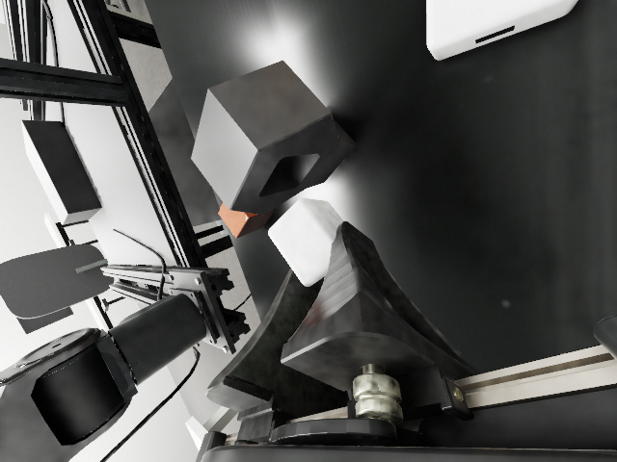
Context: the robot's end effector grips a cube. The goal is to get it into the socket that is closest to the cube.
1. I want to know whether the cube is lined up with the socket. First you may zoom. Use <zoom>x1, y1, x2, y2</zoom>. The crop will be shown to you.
<zoom>180, 150, 360, 330</zoom>
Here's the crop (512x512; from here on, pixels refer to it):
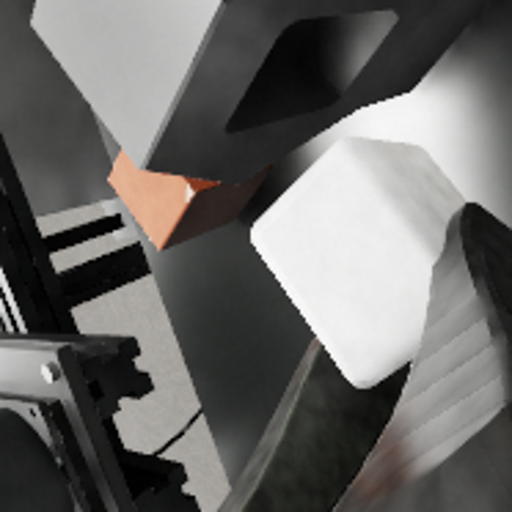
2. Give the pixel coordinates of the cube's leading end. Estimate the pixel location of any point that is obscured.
[336, 181]
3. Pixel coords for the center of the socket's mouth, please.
[315, 70]
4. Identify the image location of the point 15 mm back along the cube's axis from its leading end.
[382, 243]
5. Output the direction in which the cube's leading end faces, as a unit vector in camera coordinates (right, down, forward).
[-0.58, -0.78, 0.22]
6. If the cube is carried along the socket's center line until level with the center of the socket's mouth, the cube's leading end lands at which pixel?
[273, 103]
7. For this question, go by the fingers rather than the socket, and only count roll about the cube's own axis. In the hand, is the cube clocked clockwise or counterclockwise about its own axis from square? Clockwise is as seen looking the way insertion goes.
clockwise
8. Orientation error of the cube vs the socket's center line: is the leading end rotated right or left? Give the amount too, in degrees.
1° right
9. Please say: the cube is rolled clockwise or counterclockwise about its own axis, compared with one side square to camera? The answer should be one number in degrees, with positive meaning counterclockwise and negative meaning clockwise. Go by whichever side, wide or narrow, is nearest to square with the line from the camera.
+23
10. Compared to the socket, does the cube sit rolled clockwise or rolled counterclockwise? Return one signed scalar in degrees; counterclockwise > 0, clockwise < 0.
-18
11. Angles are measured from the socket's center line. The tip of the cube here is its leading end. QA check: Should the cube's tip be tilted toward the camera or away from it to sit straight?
The tip should be tilted 4° toward the camera.
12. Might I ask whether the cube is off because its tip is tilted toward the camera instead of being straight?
No
